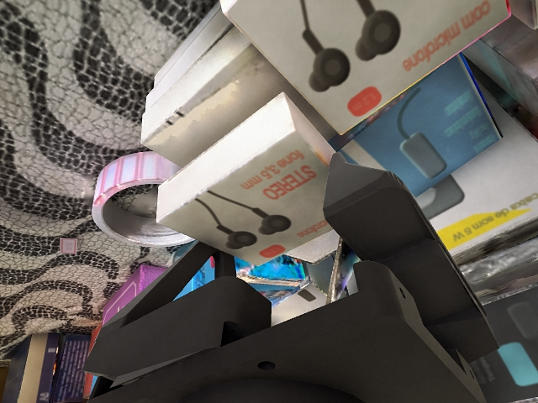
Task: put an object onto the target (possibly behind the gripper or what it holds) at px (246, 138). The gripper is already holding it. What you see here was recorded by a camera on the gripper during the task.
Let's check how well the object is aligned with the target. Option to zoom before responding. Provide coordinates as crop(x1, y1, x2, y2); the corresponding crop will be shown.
crop(50, 0, 380, 330)
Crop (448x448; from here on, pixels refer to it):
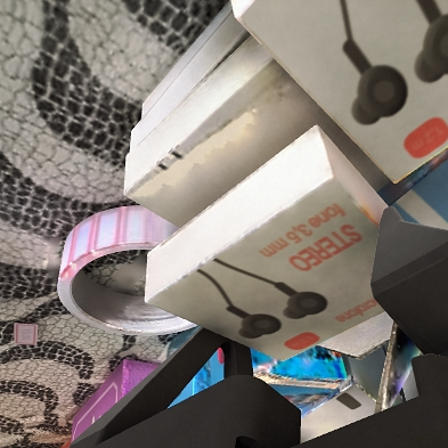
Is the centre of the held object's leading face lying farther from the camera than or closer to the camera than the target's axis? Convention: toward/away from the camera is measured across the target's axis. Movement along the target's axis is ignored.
farther
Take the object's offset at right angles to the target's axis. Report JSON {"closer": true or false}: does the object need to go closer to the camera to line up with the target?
{"closer": true}
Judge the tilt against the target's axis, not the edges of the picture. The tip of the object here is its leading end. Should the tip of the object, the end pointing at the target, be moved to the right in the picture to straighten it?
No
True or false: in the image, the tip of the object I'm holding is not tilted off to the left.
True
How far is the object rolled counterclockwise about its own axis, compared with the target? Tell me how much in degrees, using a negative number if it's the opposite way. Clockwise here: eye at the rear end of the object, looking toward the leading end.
-1
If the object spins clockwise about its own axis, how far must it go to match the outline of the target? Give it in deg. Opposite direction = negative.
-1
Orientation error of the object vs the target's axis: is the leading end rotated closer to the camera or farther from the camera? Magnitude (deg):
1° closer
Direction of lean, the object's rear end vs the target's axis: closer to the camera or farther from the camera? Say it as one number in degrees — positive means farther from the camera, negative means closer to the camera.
1
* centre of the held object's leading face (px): (291, 244)
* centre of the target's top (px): (266, 188)
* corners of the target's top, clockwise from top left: (120, 195), (281, 47), (395, 182), (257, 275)
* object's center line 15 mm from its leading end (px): (297, 275)
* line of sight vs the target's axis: 41°
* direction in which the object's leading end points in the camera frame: [-0.16, -0.79, 0.59]
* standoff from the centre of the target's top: 17.7 mm
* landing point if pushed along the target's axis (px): (283, 212)
